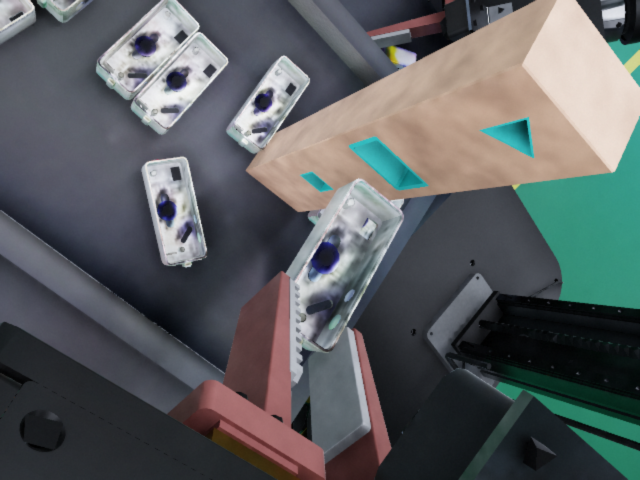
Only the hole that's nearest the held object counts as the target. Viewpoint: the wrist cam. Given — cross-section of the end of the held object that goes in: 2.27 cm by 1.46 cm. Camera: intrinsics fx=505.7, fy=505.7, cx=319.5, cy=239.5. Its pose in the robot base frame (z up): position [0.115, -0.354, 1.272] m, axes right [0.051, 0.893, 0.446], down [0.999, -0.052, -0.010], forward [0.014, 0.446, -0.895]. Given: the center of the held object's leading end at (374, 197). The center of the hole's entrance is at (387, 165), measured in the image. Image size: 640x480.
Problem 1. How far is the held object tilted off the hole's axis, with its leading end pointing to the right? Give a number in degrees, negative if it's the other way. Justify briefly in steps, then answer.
Leading end at (374, 197)
50 mm back along its center line: (304, 316)
If it were straight, that would be at (302, 317)
The difference has a component of 1.3 px to the right
At about 3.05 px/mm, that's 1.3 / 3.05 = 0.4 mm
Its tail end leans asin(0.4 / 50) = 0° that way
So: 0
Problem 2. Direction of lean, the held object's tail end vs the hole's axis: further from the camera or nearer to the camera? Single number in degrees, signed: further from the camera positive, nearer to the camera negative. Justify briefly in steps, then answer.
If it were straight, the held object would be seen about 68° from end-on
It's seen about 63° from end-on
Its tail end leans 68 - 63 = 5° nearer to the camera, so its leading end points further from the camera
So: -5
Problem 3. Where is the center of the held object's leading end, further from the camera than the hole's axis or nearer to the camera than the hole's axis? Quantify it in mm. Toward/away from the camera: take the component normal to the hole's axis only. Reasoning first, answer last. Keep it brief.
Leading end at (374, 197), hole at (387, 165)
Gap along the axis ≈ 20.2 mm
Pushed straight in, it lands at (400, 153)
Its miss has a component of 17.1 px nearer to the camera
Scale that way ≈ 1.22 px/mm
Offset = 17.1 / 1.22 = 14.0 mm
So: nearer, 14.0 mm
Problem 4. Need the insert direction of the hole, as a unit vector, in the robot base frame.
[-0.79, 0.61, 0.00]
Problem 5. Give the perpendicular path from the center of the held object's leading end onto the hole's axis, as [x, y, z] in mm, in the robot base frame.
[2.6, 3.4, -13.6]
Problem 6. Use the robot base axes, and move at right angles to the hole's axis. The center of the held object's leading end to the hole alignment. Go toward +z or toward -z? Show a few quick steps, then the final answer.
Move to the right ≈ -1.8 mm, along [0.55, 0.72, 0.42]
Move further from the camera ≈ 14.1 mm, along [0.25, 0.33, -0.91]
z: -1.8 × 0.42 + 14.1 × -0.91 = -13.6 mm
So: -z
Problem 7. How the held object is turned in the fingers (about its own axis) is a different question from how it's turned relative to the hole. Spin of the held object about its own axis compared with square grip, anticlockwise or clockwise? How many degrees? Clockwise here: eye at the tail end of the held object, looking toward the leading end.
anticlockwise, 7°
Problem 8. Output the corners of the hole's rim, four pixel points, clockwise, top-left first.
(352, 148), (377, 140), (423, 183), (396, 187)
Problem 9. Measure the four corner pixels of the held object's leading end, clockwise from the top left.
(343, 184), (362, 175), (405, 209), (384, 217)
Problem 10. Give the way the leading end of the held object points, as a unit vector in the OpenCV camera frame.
[0.49, -0.80, 0.34]
